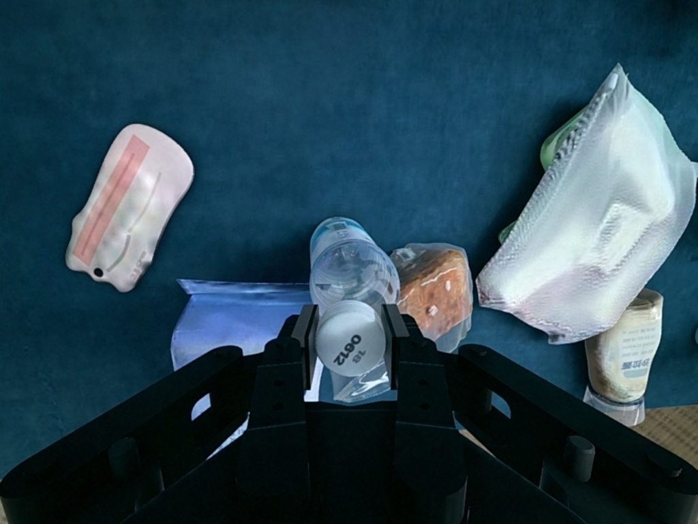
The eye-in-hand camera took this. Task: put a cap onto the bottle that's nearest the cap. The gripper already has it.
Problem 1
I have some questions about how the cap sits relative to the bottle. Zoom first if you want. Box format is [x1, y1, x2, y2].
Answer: [290, 260, 450, 420]
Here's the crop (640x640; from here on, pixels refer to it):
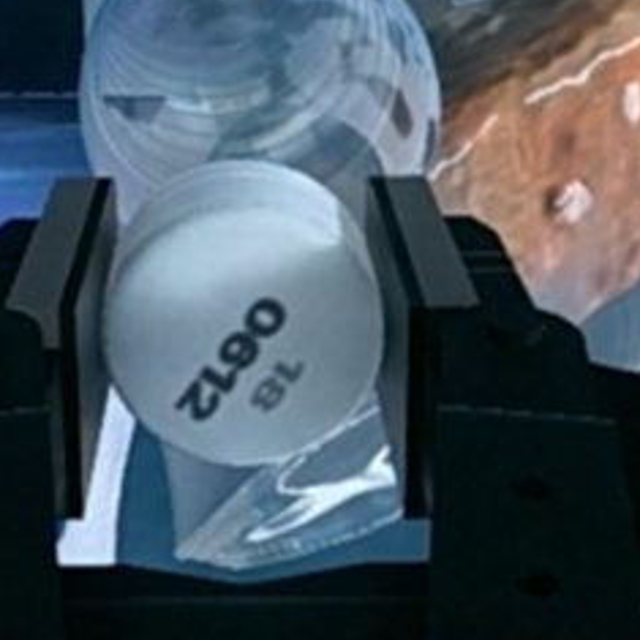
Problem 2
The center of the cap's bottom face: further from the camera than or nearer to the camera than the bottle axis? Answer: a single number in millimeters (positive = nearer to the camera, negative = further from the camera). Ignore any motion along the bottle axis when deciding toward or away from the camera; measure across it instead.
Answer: +5.1
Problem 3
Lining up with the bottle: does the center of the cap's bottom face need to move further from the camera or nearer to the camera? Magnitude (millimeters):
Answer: Further, 5.1 mm
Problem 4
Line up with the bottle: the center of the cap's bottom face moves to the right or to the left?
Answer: Right
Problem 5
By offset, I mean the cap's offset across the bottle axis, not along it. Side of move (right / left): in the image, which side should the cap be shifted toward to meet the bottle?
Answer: Right
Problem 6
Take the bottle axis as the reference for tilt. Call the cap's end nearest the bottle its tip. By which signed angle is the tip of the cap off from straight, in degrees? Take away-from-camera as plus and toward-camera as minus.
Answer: +7°
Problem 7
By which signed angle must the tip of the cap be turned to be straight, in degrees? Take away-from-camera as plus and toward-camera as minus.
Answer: -7°
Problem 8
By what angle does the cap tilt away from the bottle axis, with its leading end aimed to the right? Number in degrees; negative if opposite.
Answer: +5
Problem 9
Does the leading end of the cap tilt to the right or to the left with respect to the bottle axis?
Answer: Right
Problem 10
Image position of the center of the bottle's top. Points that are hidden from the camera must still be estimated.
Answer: [311, 242]
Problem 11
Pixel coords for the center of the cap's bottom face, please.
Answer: [241, 278]
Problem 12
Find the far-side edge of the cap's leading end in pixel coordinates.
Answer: [277, 391]
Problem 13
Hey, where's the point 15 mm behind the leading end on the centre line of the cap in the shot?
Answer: [242, 337]
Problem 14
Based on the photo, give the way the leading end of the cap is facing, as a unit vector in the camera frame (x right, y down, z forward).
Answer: [0.00, -0.22, 0.98]
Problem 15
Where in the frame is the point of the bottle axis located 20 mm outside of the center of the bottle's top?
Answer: [343, 324]
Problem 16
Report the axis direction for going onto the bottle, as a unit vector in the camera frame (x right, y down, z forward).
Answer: [-0.13, -0.30, 0.95]
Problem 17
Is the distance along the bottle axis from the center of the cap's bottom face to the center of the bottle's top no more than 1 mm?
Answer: No
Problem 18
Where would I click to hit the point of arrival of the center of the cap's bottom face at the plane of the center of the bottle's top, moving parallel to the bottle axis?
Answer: [229, 232]
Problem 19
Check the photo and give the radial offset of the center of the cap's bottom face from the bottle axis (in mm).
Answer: 10.9 mm
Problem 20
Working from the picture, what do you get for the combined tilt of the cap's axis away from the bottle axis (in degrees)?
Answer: 9 degrees
